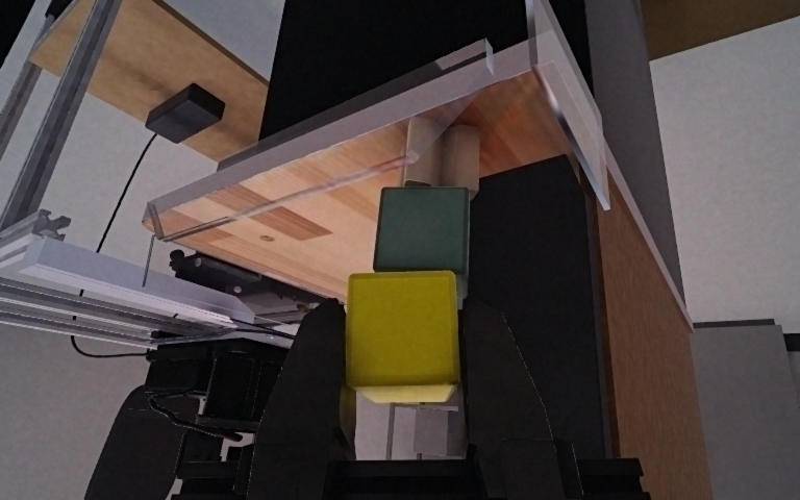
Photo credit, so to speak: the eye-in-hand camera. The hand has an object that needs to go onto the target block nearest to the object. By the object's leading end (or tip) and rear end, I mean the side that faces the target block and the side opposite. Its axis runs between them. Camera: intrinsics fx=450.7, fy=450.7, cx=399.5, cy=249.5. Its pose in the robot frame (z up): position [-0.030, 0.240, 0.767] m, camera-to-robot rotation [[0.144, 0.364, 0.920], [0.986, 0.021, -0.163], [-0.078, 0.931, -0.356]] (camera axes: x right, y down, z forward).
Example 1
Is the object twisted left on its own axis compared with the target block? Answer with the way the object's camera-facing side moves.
No
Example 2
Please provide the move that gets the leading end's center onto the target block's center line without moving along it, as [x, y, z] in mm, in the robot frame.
[2.8, 4.9, 0.0]
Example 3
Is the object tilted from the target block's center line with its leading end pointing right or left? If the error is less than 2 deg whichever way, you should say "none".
Left
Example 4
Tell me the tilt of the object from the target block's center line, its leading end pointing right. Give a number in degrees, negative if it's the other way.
-5
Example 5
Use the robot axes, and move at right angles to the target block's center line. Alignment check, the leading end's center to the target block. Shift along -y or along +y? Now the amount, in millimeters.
+y, 4.9 mm
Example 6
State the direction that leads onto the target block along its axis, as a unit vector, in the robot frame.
[0.00, 0.00, -1.00]
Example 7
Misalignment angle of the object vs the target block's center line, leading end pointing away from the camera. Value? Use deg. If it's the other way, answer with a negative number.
+1
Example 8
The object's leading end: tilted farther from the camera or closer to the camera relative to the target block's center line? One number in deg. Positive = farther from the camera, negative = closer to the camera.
+1
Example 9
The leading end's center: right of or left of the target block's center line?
Left
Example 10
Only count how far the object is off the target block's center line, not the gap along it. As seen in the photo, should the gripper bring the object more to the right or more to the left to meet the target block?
It should bring it more to the right.
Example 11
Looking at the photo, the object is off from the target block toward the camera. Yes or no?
Yes
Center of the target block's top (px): (422, 286)
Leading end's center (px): (405, 301)
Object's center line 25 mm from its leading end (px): (407, 381)
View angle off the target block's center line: 74 deg
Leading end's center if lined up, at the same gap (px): (421, 304)
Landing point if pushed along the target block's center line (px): (407, 283)
